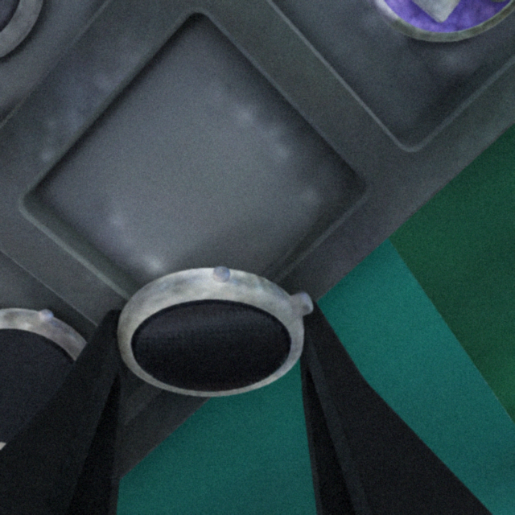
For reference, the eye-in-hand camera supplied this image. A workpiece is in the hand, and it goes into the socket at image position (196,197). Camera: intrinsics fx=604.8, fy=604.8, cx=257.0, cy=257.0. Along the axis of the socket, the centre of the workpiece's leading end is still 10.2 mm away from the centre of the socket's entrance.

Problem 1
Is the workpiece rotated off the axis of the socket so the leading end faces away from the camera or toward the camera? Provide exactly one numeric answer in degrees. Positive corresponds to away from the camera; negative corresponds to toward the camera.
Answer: -25
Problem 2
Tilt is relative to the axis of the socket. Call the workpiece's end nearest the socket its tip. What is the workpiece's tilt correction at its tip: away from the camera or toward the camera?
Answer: The tip needs 25° away from the camera.
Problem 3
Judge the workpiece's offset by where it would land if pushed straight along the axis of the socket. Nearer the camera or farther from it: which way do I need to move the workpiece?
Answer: Nearer the camera.
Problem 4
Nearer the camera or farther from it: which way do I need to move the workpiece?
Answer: Nearer the camera.
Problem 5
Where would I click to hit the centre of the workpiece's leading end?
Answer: (211, 324)
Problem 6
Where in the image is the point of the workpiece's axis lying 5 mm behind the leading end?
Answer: (211, 340)
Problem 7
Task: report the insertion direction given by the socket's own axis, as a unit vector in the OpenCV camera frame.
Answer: [-0.06, -0.36, 0.93]
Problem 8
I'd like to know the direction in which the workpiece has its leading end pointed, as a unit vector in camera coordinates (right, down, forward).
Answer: [-0.05, -0.72, 0.69]
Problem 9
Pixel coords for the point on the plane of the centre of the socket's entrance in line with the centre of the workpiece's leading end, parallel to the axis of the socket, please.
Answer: (212, 306)
